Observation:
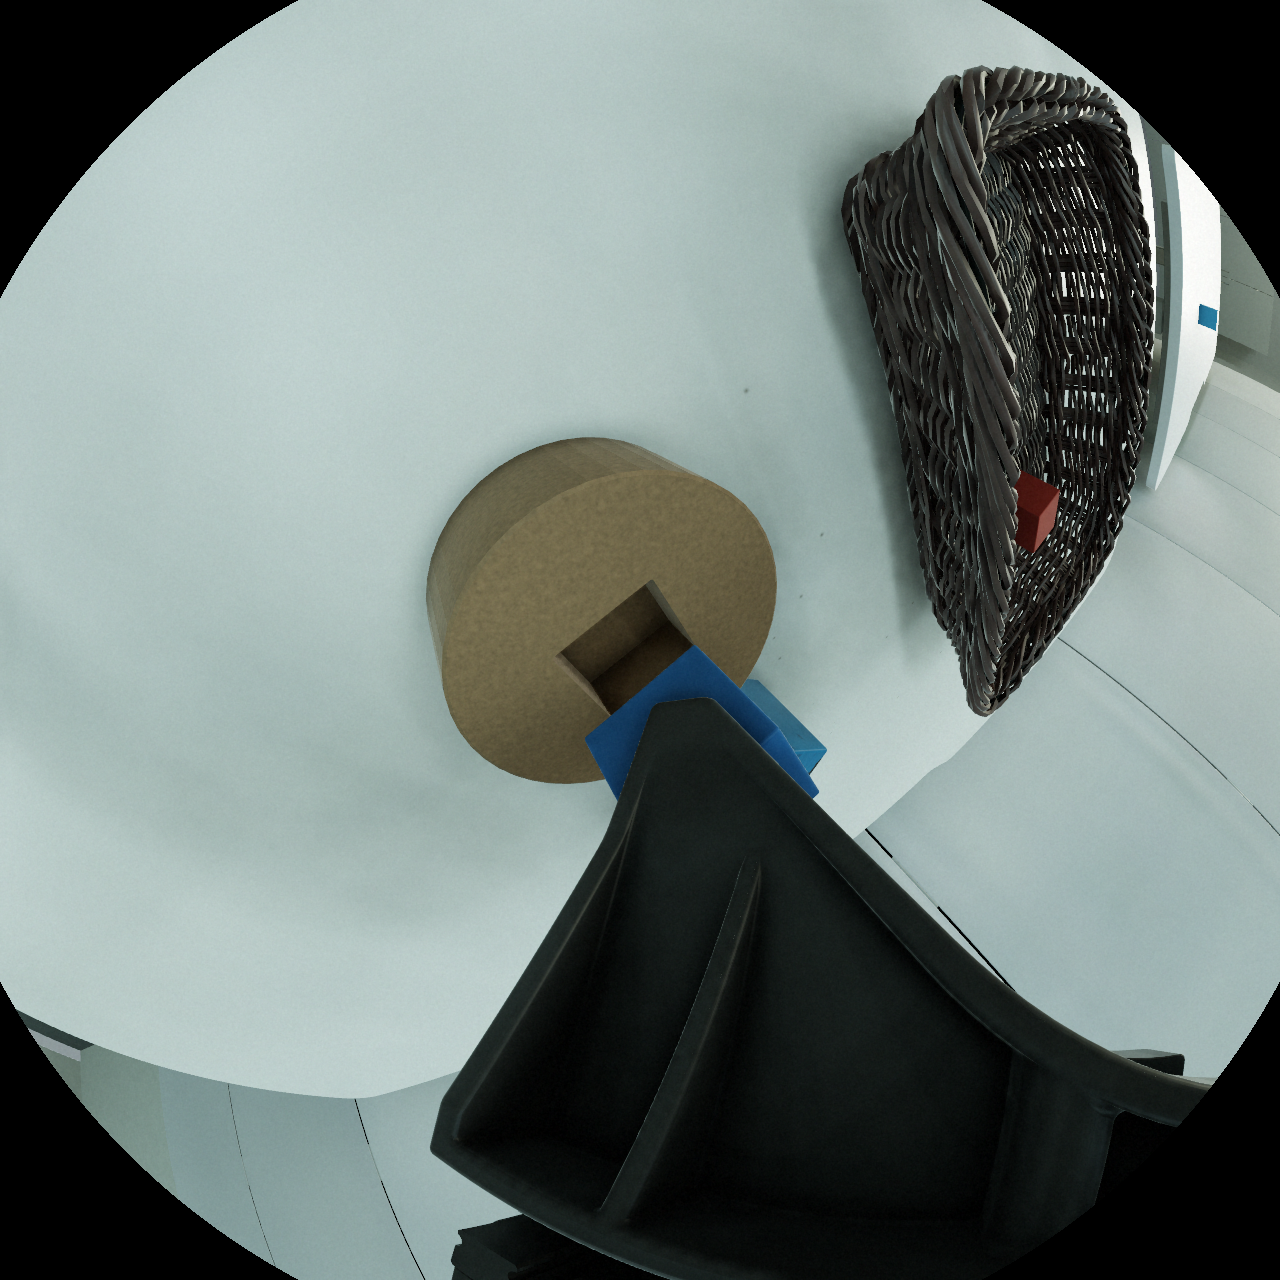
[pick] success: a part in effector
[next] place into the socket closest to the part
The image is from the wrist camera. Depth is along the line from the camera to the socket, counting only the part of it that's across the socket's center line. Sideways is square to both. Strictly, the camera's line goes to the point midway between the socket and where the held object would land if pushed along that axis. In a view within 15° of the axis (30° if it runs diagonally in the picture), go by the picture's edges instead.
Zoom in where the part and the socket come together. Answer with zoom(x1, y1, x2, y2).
zoom(460, 490, 830, 860)
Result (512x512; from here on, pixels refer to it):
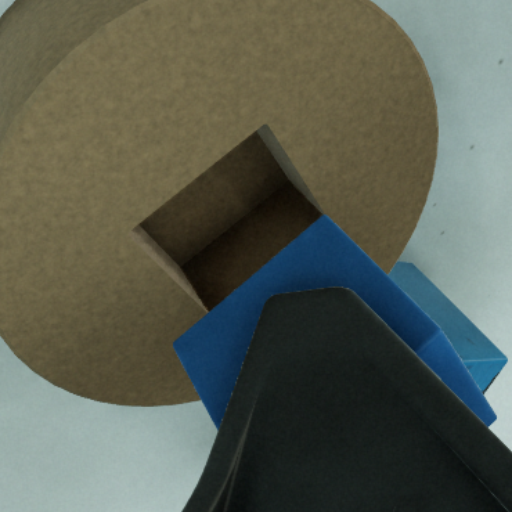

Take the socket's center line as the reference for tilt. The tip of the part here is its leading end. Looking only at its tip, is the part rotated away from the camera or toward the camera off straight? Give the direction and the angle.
Away from the camera, 4.8°

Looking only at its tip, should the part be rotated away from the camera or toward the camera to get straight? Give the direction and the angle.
Toward the camera, 4.8°

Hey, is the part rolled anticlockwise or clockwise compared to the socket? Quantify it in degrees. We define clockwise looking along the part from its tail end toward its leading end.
2.4 deg anticlockwise

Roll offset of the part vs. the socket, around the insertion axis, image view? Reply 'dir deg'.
ccw 2.4

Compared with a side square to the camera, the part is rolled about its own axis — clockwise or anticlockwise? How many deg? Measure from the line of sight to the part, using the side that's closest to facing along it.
4.8 deg anticlockwise
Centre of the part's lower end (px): x=293, y=326
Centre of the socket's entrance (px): x=236, y=227
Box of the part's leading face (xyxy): [169, 211, 396, 419]
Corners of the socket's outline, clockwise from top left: x=126, y=233, x=266, y=122, x=330, y=222, x=211, y=317
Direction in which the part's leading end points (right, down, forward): [-0.41, -0.47, 0.78]

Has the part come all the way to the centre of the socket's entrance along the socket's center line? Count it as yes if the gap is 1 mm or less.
No
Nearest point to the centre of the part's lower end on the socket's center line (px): x=308, y=319
